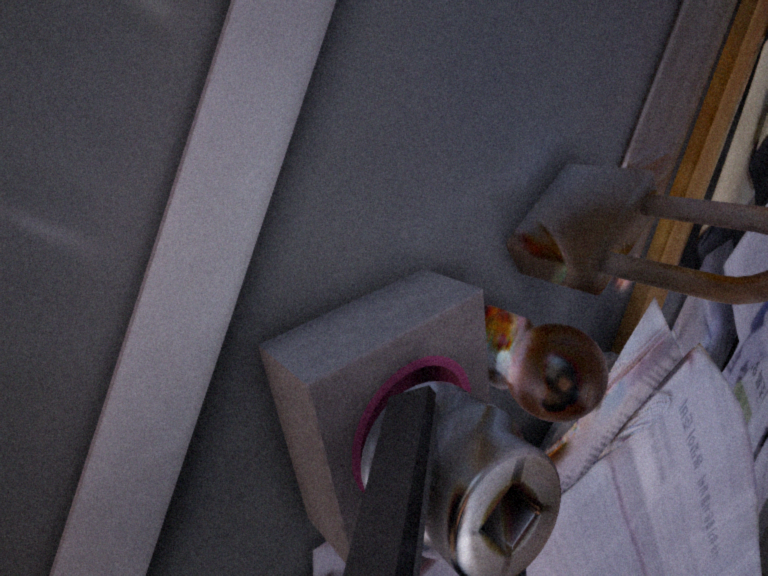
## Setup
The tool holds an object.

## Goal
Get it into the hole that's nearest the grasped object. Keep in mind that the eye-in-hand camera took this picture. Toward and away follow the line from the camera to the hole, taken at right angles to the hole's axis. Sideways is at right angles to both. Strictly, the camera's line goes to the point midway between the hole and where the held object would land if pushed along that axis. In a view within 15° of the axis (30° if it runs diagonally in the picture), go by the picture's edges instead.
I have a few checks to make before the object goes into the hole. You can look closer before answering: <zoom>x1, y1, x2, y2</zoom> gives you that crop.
<zoom>230, 226, 580, 576</zoom>
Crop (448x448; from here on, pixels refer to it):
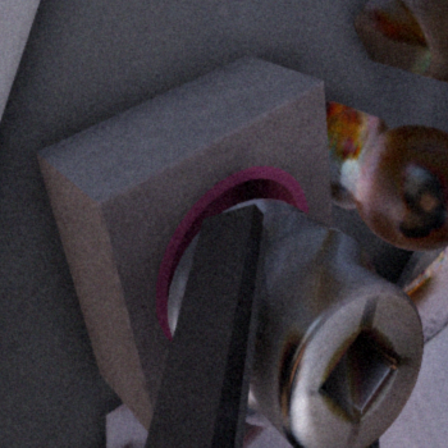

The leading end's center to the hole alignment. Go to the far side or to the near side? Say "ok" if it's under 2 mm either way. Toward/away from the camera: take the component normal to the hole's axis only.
Far side

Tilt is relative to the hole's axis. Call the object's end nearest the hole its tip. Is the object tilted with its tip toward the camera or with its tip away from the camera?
It's tilted 10.8° with its tip away from the camera.

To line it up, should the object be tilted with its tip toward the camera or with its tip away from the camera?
Tilt it 10.8° with its tip toward the camera.

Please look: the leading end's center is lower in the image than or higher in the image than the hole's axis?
Lower

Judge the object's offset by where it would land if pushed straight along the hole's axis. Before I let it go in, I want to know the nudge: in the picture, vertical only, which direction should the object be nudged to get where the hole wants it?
Up
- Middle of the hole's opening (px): [239, 260]
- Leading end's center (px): [247, 284]
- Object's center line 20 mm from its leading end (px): [300, 326]
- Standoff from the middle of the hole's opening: 9.8 mm
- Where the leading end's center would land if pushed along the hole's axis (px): [220, 264]
